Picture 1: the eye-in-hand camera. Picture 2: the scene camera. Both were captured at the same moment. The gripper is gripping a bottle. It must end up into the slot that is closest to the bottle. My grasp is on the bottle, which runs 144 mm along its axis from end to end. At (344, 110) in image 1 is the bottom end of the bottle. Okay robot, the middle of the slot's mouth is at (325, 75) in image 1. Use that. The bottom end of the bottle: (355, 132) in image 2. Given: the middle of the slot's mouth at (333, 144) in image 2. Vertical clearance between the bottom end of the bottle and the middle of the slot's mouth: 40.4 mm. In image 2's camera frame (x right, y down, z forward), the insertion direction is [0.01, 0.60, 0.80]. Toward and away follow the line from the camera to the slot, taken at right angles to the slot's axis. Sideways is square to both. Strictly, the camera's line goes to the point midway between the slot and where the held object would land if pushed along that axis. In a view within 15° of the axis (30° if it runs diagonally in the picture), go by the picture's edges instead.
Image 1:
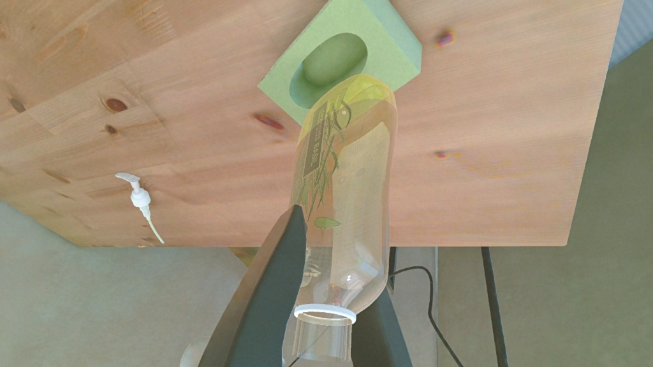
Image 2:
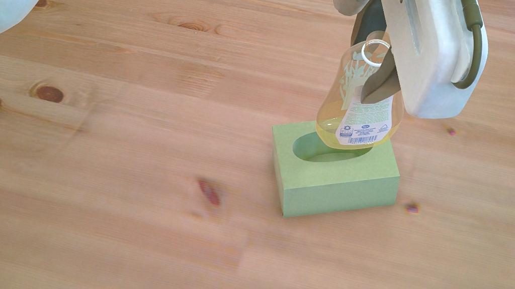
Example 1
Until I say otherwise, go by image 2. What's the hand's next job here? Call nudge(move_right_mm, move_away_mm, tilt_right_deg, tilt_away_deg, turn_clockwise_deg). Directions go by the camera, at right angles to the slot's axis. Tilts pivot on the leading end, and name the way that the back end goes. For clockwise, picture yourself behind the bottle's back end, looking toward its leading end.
nudge(-19.1, 13.7, -4, 8, 0)
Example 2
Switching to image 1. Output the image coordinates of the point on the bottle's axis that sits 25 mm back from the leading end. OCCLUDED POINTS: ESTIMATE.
(341, 136)
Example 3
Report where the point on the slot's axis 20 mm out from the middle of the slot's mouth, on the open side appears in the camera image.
(318, 88)
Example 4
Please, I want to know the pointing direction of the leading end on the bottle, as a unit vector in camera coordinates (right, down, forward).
[0.10, -0.79, 0.60]
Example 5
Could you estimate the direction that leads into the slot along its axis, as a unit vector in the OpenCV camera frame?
[0.24, -0.72, 0.65]
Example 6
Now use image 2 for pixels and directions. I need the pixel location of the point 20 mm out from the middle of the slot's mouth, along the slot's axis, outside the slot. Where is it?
(334, 131)
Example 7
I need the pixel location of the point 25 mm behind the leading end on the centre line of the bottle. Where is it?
(358, 118)
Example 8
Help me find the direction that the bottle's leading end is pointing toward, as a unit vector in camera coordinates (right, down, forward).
[-0.04, 0.48, 0.88]
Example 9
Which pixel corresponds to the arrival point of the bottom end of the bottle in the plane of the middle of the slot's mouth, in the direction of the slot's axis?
(352, 158)
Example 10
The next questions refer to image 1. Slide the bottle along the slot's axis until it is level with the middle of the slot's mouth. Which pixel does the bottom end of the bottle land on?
(354, 80)
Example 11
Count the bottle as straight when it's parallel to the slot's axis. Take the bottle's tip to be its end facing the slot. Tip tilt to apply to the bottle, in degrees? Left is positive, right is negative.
-9°
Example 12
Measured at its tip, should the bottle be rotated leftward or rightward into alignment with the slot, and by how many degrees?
Rightward, 9°
